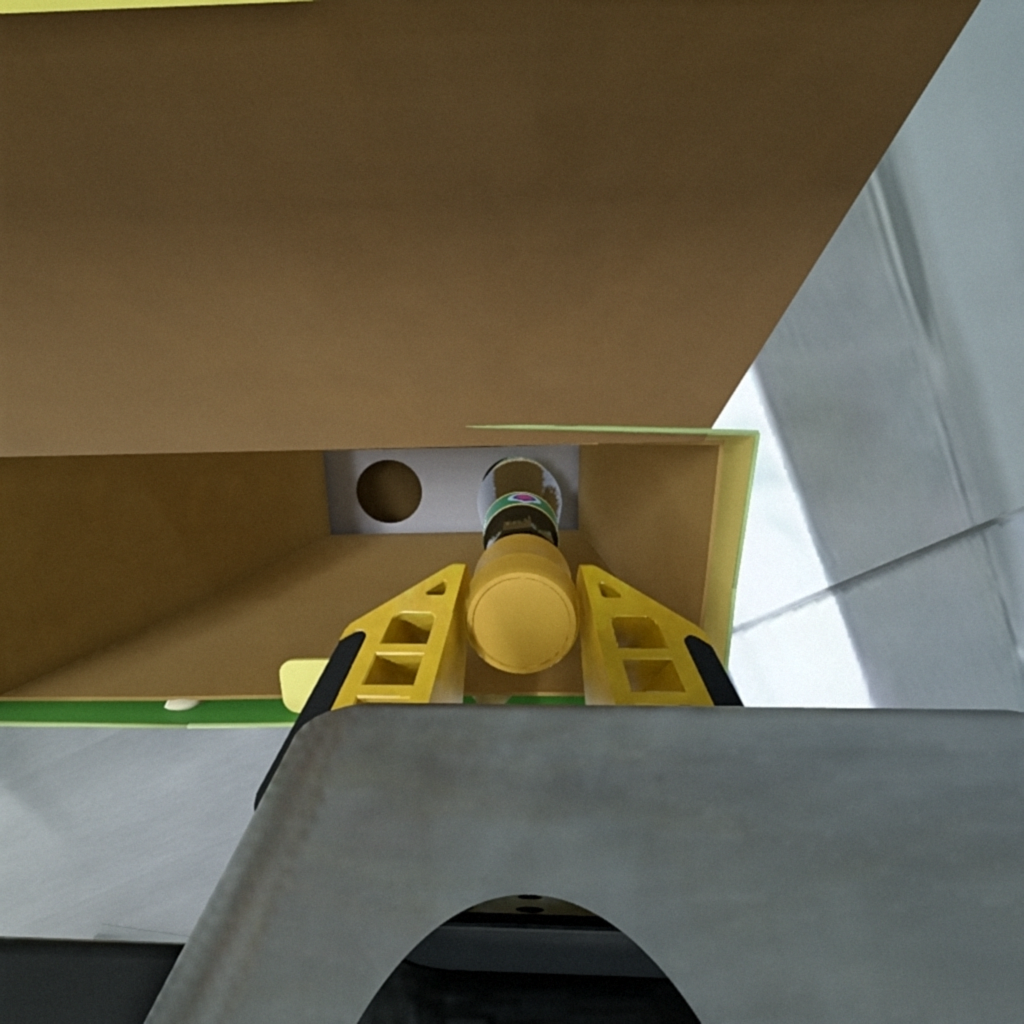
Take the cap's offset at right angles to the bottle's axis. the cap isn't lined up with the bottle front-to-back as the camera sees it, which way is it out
back, away from the camera
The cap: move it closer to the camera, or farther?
Closer
